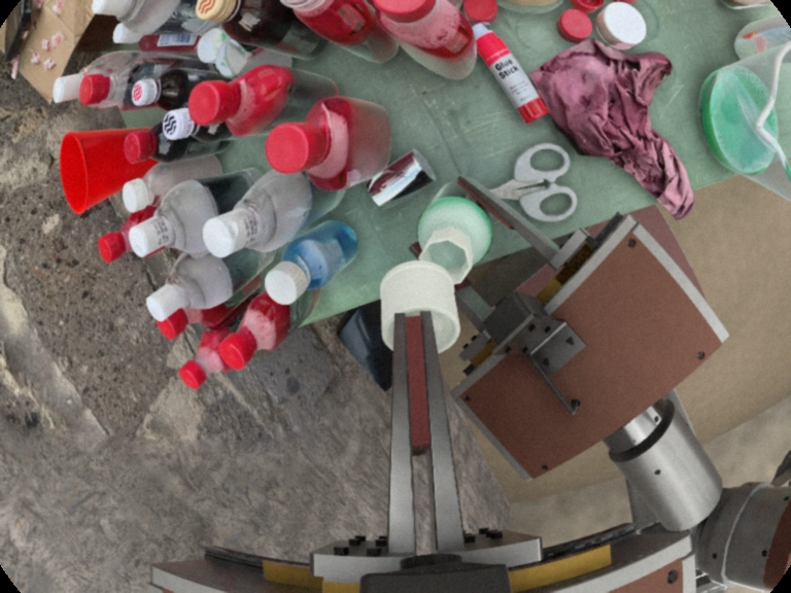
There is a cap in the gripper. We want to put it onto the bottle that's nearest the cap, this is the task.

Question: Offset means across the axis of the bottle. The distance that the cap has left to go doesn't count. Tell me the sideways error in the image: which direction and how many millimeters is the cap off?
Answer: Left, 7.7 mm

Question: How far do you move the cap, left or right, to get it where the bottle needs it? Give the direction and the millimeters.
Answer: 7.7 mm right

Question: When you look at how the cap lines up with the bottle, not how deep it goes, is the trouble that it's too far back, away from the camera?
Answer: Yes

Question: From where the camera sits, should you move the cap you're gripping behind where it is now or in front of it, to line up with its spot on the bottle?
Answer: In front

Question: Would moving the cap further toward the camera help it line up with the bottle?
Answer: Yes

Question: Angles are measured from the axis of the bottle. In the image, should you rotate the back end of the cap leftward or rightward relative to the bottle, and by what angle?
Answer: Leftward, 19°

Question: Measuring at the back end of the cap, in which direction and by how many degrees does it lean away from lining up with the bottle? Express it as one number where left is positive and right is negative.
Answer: -19°

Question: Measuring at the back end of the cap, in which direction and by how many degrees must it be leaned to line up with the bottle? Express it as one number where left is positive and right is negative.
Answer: +19°

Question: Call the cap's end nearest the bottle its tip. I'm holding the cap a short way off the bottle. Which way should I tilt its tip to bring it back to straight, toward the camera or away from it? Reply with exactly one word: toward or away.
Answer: away
